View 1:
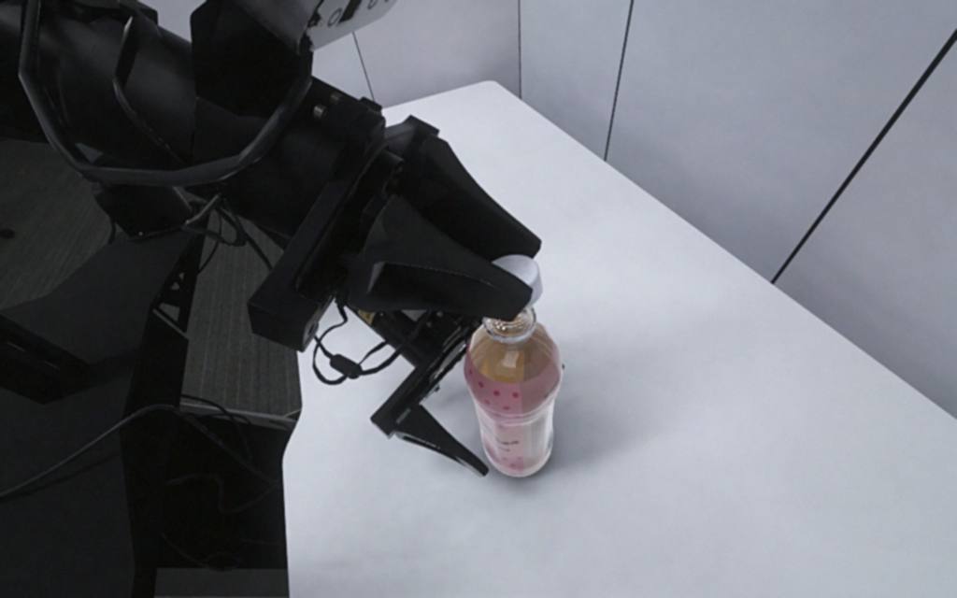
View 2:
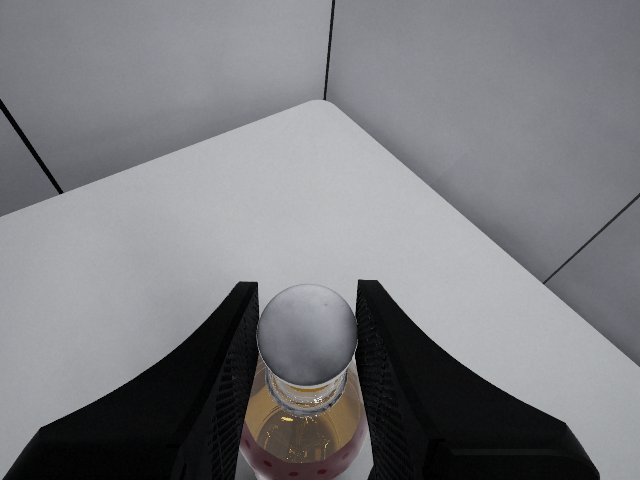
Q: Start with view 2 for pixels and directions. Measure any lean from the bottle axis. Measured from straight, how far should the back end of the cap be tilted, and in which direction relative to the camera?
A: 11°, away from the camera
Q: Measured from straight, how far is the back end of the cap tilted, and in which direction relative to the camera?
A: 11°, toward the camera
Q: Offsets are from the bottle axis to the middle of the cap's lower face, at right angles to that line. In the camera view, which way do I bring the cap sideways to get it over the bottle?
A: To the right
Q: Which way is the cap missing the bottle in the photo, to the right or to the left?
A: It's missing it to the left.
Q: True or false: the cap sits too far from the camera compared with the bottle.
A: True
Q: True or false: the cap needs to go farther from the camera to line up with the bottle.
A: False
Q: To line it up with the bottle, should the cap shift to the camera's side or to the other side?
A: the camera's side
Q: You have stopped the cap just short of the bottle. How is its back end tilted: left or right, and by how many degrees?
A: Left, 3°
